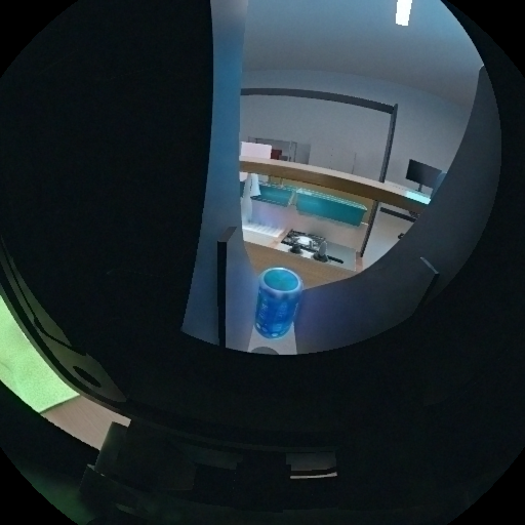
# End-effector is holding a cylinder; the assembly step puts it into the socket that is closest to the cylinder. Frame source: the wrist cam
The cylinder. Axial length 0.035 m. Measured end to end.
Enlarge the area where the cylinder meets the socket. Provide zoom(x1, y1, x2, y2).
zoom(170, 260, 350, 440)
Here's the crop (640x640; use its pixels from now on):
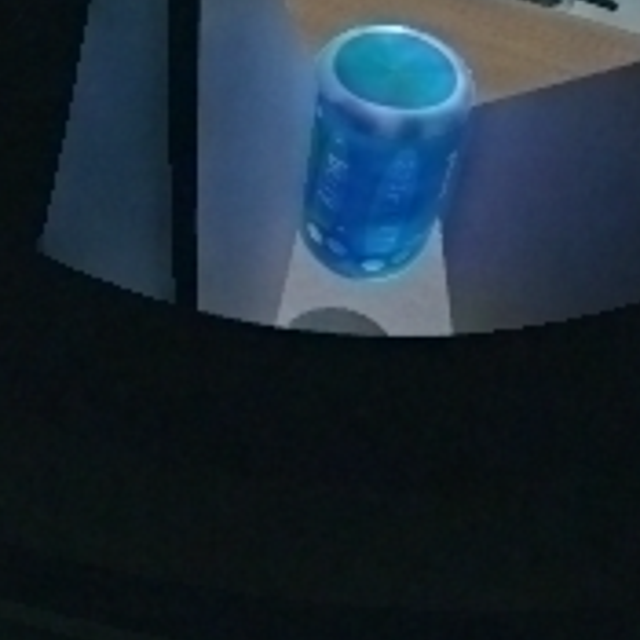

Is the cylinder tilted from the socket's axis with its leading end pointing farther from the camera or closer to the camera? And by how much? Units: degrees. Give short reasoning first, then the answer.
If it were straight, the cylinder would be seen about 45° from end-on
It's seen about 38° from end-on
Its back end leans 45 - 38 = 7° closer to the camera, so its leading end points farther from the camera
Answer: farther, 7 deg

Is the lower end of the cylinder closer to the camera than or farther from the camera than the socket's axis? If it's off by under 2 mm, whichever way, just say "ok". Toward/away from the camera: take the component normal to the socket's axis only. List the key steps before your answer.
Leading end at (362,231), socket at (336,355)
Gap along the axis ≈ 34.4 mm
Pushed straight in, it lands at (337,353)
Its miss has a component of 1.7 px farther from the camera
Scale that way ≈ 4.16 px/mm
Offset = 1.7 / 4.16 = 0.4 mm
Answer: ok

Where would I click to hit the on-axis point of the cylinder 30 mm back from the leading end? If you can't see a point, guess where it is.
(392,96)

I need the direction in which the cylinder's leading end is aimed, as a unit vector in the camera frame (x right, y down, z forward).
[-0.11, 0.80, 0.59]

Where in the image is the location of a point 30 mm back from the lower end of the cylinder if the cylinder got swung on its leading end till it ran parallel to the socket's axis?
(391,80)

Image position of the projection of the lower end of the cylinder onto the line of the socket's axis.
(361,233)

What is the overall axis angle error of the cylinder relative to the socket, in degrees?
7 deg
